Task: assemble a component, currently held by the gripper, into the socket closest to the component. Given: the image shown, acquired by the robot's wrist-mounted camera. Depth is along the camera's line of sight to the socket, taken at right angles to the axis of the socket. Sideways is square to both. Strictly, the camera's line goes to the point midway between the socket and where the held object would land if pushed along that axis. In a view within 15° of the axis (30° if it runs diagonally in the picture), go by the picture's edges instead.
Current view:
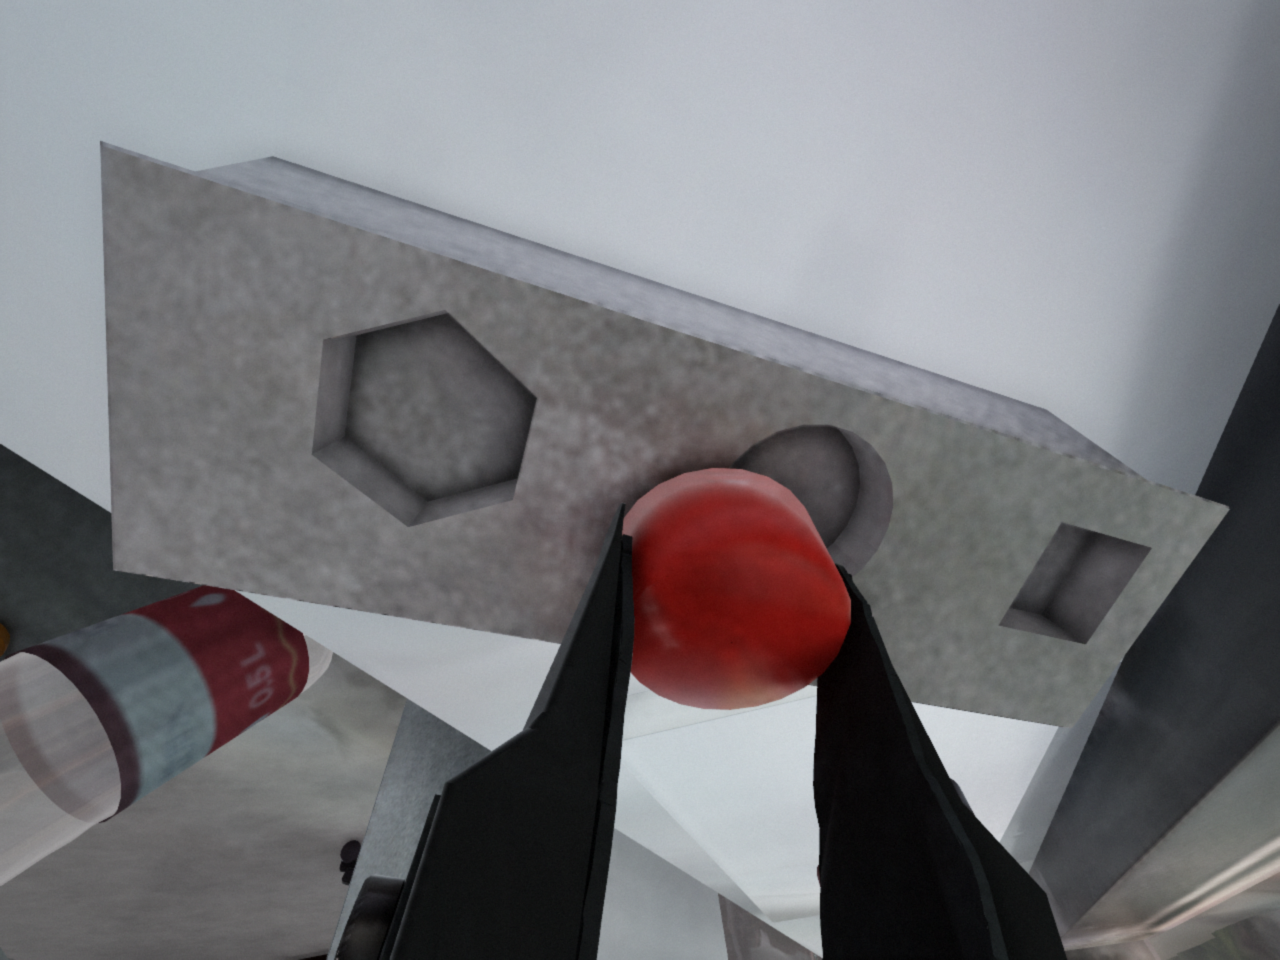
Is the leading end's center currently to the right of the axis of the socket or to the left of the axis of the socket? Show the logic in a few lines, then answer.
Leading end at (713, 553), socket at (801, 519)
Gap along the axis ≈ 5.8 mm
Pushed straight in, it lands at (704, 537)
Its miss has a component of 86.8 px to the left
Scale that way ≈ 5.93 px/mm
Offset = 86.8 / 5.93 = 14.6 mm
=> Left
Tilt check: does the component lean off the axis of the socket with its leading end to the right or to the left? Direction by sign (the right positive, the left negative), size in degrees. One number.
12
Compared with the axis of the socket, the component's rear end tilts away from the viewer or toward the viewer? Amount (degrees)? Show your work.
Leading end at (713, 553)
10 mm back along its center line: (723, 599)
If it were straight, that would be at (733, 588)
The difference has a component of 4.6 px away from the viewer
At about 6.06 px/mm, that's 4.6 / 6.06 = 0.8 mm
Its rear end leans asin(0.8 / 10) = 5° that way, so its leading end points toward the viewer
=> 5 degrees away
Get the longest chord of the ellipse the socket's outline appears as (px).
198
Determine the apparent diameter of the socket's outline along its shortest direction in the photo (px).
165
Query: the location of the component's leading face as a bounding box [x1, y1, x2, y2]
[614, 467, 813, 622]
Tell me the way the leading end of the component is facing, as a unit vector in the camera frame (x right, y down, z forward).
[0.00, -0.52, 0.86]
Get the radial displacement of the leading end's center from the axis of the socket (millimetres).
17.1
